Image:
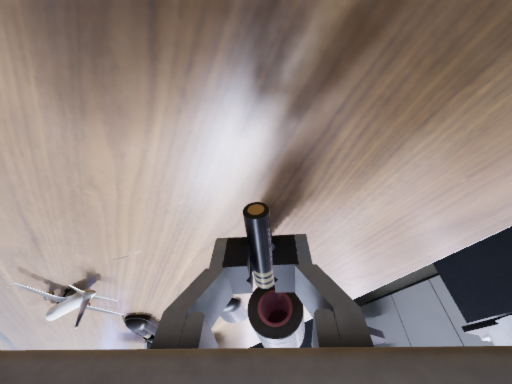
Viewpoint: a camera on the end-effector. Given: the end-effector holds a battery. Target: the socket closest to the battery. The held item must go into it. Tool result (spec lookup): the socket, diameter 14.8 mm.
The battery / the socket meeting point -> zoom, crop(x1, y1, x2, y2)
crop(200, 200, 340, 340)
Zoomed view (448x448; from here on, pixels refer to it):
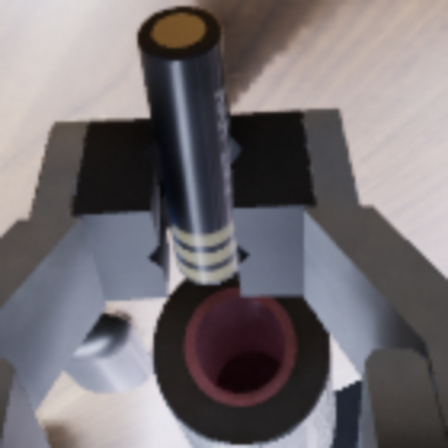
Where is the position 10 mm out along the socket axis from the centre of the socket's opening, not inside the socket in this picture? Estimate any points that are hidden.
(232, 320)
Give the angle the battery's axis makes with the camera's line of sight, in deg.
35 deg
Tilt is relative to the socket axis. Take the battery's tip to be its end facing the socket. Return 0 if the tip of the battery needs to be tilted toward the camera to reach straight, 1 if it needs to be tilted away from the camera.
1
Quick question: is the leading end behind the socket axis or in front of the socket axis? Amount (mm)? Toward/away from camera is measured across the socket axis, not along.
behind, 6.3 mm
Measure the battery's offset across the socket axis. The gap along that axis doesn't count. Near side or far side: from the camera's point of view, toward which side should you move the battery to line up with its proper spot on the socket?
Near side
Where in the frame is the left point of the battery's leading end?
(176, 268)
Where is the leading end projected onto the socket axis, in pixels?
(226, 298)
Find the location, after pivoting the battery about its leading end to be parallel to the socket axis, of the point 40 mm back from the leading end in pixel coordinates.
(163, 108)
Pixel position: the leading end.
(209, 259)
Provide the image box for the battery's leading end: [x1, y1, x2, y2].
[176, 231, 243, 290]
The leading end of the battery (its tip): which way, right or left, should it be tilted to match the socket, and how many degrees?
Right, 6°
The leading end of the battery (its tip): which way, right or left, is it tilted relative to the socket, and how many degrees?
Left, 6°
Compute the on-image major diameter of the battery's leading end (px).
67 px
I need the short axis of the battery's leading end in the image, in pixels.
59 px
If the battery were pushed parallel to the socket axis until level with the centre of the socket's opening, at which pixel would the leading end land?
(223, 307)
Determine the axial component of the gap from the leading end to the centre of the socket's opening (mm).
18.6 mm
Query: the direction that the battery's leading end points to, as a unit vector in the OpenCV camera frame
[0.11, 0.83, 0.55]
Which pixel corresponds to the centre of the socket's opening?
(239, 343)
